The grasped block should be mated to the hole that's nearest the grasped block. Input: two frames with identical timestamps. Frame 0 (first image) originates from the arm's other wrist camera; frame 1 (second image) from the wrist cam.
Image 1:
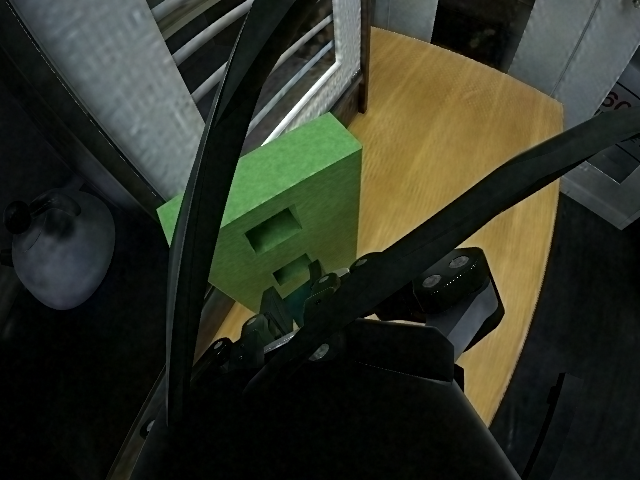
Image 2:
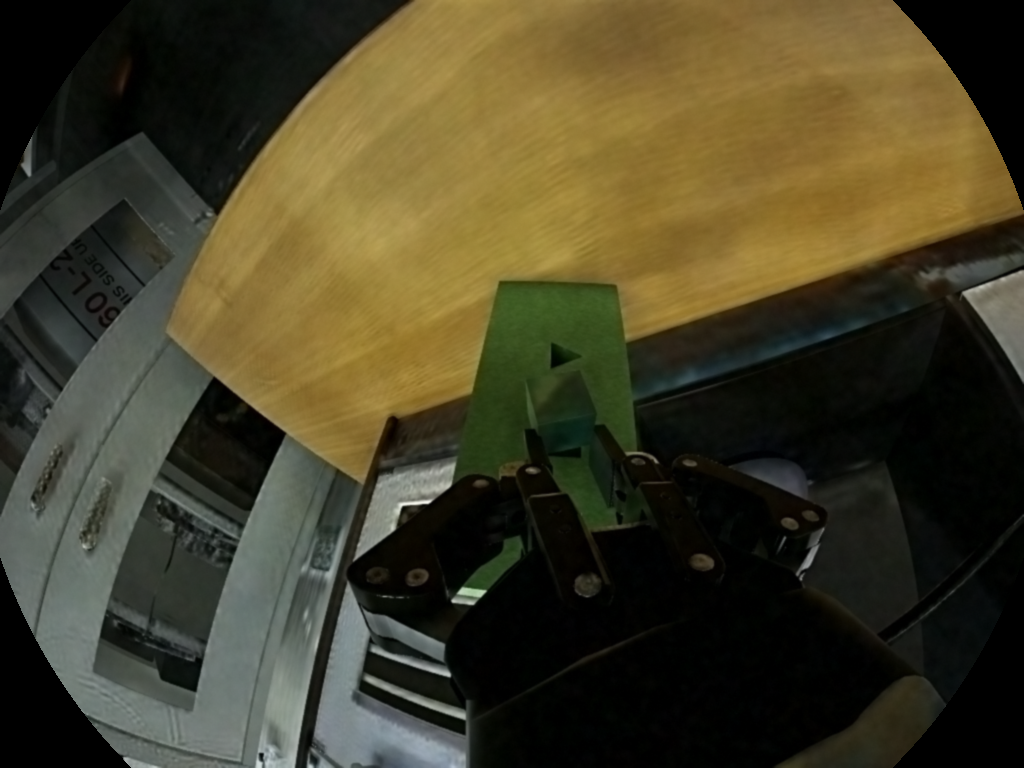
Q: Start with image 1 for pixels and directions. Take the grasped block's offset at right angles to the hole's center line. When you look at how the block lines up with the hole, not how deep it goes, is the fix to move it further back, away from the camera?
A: Yes
